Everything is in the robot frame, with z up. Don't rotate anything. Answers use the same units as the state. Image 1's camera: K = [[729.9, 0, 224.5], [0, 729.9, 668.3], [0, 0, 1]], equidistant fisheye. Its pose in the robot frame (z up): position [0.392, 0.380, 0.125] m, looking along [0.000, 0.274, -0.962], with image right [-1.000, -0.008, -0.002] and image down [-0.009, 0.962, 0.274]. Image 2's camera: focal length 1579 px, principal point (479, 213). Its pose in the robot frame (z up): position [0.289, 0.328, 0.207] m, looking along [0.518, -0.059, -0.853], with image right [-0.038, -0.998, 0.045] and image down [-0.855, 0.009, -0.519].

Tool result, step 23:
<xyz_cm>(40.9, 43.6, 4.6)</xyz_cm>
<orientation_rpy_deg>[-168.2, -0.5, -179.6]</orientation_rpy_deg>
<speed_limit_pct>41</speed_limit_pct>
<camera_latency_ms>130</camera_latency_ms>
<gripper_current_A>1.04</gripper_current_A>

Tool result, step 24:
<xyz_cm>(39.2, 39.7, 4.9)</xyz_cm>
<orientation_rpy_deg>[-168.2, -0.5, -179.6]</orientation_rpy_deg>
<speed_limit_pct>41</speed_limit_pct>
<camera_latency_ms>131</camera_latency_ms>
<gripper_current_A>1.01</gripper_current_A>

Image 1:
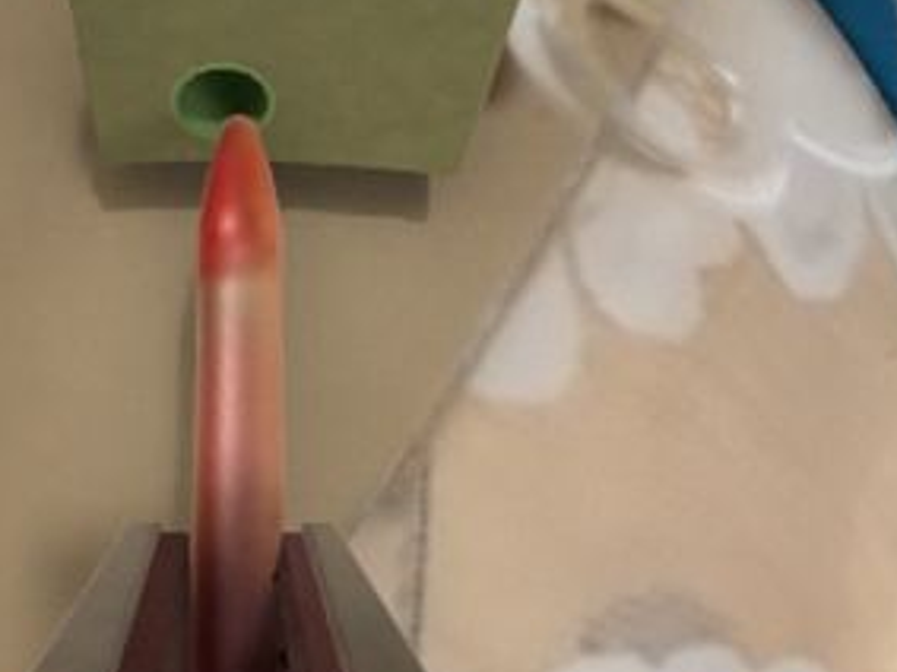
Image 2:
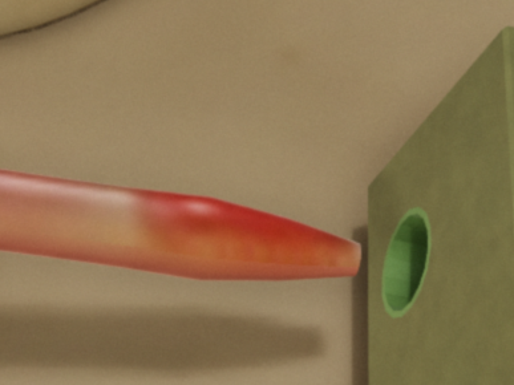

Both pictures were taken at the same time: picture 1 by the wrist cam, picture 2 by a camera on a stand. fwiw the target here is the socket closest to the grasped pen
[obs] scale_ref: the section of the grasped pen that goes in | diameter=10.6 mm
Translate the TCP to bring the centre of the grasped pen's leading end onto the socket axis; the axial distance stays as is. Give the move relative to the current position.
(0.2, 0.1, -0.2)
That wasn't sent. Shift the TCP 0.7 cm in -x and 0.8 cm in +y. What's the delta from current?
(-0.7, 0.8, 0.0)
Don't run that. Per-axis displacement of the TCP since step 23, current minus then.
(-1.7, -3.9, 0.3)
